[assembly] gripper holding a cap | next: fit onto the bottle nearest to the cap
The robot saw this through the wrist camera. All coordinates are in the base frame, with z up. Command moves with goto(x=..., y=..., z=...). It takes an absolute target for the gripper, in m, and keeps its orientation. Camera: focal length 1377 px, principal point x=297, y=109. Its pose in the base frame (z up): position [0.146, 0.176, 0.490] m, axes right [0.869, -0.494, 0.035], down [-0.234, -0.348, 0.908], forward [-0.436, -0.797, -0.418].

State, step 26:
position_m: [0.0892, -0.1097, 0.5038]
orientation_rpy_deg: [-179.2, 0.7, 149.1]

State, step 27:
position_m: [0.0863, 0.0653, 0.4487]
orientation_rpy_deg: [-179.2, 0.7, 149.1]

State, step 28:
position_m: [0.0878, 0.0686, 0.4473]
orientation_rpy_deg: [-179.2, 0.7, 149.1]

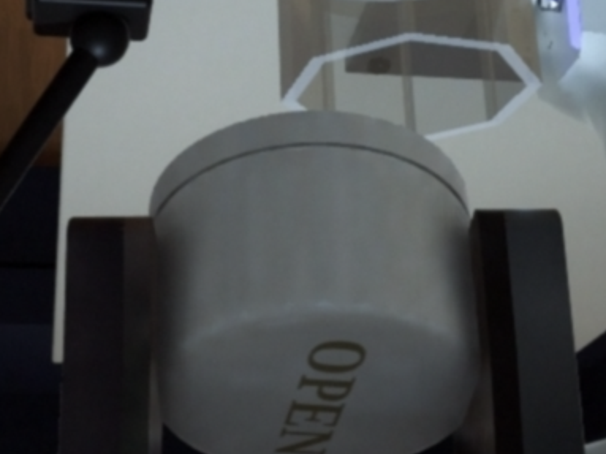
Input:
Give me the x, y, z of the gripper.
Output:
[0.0878, 0.0686, 0.4473]

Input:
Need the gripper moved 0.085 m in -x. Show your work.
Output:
Now at [0.0878, 0.0686, 0.4473]
Move by [-0.0850, 0.0000, 0.0000]
x: 0.0878 - 0.0850 = 0.0028
y: 0.0686 + 0.0000 = 0.0686
z: 0.4473 + 0.0000 = 0.4473
Answer: goto(x=0.0028, y=0.0686, z=0.4473)
